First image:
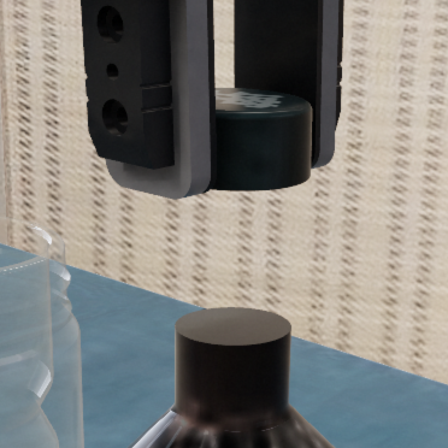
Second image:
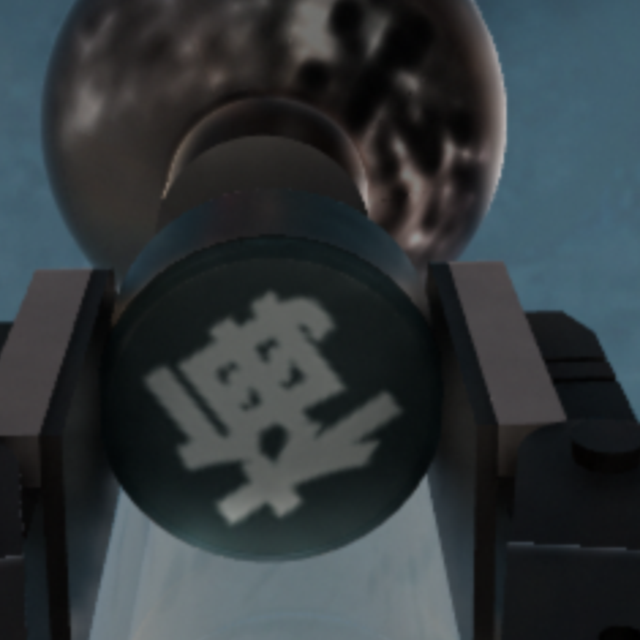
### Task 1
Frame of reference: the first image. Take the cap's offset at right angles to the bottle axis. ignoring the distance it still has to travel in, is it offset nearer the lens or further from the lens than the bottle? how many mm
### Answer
nearer the lens, 2.3 mm
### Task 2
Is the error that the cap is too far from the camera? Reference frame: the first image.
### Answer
No
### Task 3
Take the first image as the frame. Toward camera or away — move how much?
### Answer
2.3 mm away from the camera.
